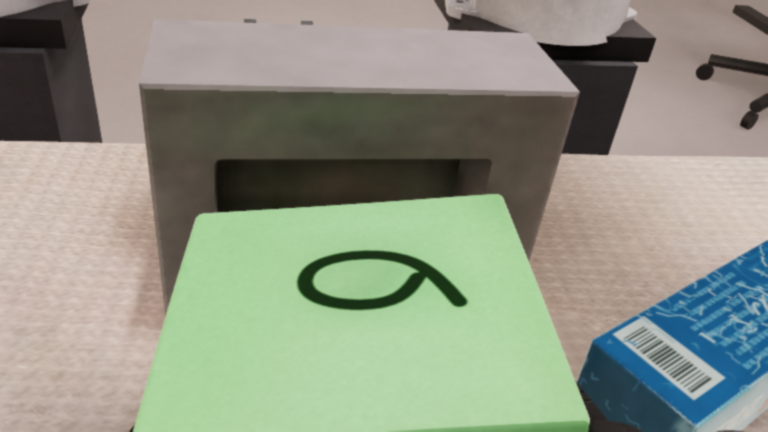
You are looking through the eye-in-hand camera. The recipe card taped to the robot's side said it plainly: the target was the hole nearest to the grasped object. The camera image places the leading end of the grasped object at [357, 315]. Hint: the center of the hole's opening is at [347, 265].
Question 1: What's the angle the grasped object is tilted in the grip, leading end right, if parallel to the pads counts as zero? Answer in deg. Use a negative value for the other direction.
0
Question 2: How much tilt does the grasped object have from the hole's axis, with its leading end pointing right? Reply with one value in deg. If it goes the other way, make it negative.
6
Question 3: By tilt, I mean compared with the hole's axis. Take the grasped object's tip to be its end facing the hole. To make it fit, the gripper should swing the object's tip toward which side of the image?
Left
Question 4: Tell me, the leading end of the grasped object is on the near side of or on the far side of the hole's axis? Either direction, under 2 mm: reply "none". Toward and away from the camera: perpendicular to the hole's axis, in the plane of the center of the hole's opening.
near side
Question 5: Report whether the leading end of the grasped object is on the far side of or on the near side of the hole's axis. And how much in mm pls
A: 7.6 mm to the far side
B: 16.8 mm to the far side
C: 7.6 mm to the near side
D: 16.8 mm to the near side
C
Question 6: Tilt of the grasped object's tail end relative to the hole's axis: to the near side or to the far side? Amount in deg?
6 deg to the near side
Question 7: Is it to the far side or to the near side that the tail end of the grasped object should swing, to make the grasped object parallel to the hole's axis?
far side
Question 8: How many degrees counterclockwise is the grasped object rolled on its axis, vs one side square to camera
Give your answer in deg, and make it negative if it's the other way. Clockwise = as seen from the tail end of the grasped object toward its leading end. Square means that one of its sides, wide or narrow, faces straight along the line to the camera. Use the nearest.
1
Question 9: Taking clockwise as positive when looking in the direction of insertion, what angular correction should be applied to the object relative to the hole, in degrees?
7°
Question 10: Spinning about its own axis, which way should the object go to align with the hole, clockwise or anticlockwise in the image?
It should go clockwise.
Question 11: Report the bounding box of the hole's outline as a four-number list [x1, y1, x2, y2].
[210, 158, 493, 358]
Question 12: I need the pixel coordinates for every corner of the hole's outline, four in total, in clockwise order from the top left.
[210, 159], [493, 158], [450, 344], [220, 358]
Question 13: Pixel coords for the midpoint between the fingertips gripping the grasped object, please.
[363, 408]
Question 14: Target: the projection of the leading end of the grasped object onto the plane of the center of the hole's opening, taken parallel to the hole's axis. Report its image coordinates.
[343, 246]
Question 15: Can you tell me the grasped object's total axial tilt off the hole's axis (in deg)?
8
